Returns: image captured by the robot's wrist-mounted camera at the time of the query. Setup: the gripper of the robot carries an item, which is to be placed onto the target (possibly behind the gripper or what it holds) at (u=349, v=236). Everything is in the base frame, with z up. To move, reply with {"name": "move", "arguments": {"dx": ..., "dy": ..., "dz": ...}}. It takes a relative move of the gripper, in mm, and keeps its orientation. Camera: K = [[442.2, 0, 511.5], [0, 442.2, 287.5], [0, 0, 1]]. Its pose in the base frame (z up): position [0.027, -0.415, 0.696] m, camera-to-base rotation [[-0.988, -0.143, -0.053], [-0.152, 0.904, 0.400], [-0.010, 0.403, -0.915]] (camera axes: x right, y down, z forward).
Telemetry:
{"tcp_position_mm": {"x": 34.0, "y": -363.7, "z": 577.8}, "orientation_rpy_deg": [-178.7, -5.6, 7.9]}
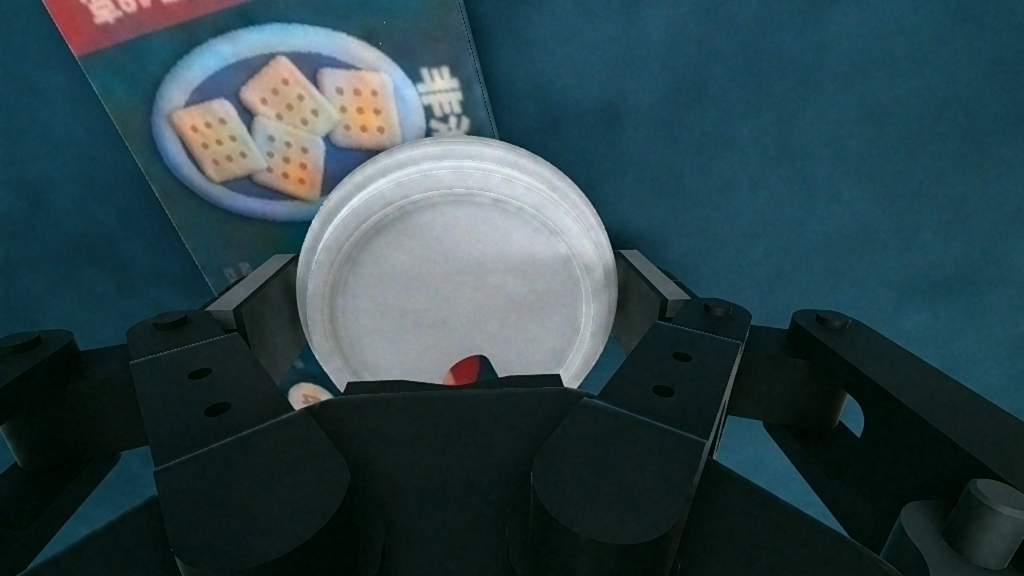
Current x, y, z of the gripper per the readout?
{"x": 34.0, "y": -363.7, "z": 577.8}
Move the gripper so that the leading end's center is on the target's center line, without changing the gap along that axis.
{"name": "move", "arguments": {"dx": 35.0, "dy": -7.5, "dz": 0.0}}
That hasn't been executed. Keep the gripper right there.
{"name": "move", "arguments": {"dx": 0.0, "dy": 0.0, "dz": 0.0}}
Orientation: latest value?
[-178.7, -5.6, 7.9]
